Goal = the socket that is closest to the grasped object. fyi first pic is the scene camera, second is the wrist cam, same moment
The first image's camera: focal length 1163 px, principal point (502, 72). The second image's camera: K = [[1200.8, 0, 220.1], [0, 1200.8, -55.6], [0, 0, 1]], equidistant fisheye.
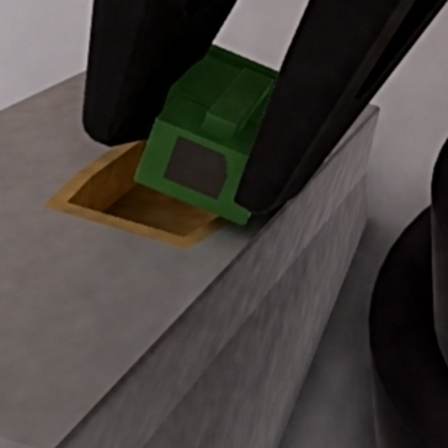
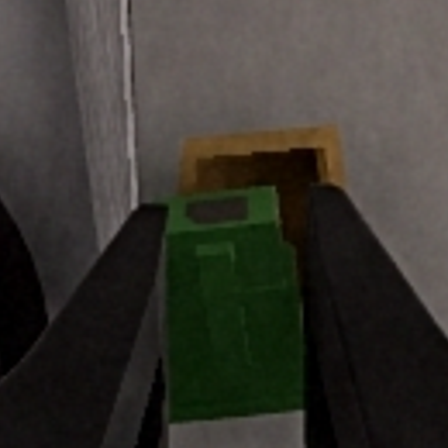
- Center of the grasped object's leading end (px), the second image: (227, 280)
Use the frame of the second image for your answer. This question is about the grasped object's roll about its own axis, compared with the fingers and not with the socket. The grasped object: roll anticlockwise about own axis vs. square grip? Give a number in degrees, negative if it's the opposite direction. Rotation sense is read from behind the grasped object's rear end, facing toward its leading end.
8
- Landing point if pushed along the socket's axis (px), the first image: (211, 188)
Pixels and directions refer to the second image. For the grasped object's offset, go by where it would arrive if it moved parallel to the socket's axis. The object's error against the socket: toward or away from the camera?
Away
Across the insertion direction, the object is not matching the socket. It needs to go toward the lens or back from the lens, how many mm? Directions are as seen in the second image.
Toward the lens, 1.0 mm.
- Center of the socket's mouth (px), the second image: (262, 247)
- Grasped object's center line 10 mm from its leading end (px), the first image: (245, 90)
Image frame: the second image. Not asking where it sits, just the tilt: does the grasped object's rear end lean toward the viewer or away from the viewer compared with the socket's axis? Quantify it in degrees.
4° toward
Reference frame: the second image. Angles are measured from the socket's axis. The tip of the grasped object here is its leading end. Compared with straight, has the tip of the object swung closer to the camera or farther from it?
farther
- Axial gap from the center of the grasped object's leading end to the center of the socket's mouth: 2.3 mm
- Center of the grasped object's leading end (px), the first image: (215, 168)
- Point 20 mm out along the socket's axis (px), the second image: (304, 361)
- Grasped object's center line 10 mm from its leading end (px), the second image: (226, 335)
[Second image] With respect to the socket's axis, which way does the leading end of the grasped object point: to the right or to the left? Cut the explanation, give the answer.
Right
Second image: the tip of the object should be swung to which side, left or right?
left
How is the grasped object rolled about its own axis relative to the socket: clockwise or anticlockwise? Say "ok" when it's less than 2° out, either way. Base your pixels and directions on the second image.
Anticlockwise
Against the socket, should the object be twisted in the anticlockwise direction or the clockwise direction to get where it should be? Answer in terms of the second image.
clockwise
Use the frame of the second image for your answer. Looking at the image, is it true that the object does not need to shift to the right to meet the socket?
No
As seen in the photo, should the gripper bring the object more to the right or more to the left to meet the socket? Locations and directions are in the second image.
It should bring it more to the right.
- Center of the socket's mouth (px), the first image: (170, 184)
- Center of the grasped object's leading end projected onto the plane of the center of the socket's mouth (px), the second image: (224, 268)
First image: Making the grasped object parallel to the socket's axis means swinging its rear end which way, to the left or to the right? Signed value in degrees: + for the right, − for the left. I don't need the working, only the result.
-9
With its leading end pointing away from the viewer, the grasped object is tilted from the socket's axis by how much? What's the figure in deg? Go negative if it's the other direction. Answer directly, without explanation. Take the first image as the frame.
5
